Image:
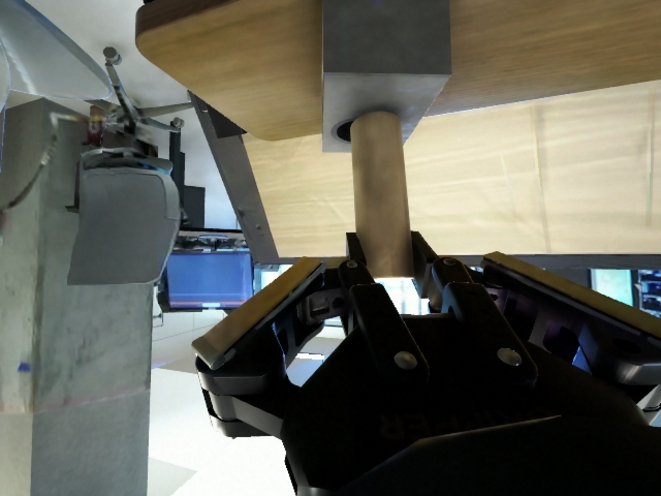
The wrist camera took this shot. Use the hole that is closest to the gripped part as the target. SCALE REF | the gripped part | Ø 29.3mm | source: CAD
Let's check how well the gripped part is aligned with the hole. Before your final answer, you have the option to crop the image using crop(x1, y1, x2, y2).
crop(230, 50, 500, 320)
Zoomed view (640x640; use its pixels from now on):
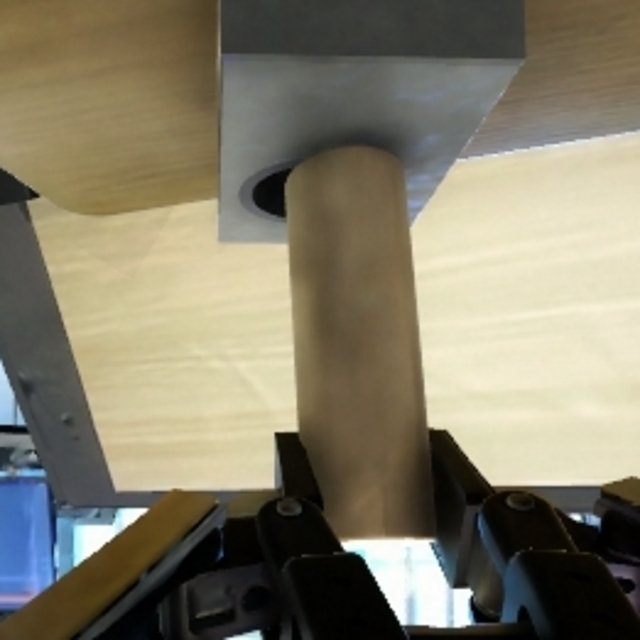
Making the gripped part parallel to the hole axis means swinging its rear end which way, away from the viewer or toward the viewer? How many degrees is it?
6 degrees away
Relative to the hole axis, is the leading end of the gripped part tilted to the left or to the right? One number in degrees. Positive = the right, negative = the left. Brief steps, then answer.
Leading end at (344, 181)
50 mm back along its center line: (358, 374)
If it were straight, that would be at (347, 381)
The difference has a component of 9.9 px to the right
At about 4.26 px/mm, that's 9.9 / 4.26 = 2.3 mm
Its rear end leans asin(2.3 / 50) = 3° that way, so its leading end points to the left
Answer: -3
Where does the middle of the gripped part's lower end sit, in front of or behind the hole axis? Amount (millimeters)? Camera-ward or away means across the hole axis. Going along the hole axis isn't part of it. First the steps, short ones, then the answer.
Leading end at (344, 181), hole at (309, 194)
Gap along the axis ≈ 3.1 mm
Pushed straight in, it lands at (343, 169)
Its miss has a component of 22.6 px toward the viewer
Scale that way ≈ 1.85 px/mm
Offset = 22.6 / 1.85 = 12.2 mm
Answer: 12.2 mm in front
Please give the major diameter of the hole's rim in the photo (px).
116
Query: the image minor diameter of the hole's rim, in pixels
53
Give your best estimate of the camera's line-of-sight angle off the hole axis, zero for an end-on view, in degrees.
65
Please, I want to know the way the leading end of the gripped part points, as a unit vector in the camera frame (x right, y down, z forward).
[-0.04, -0.98, 0.18]
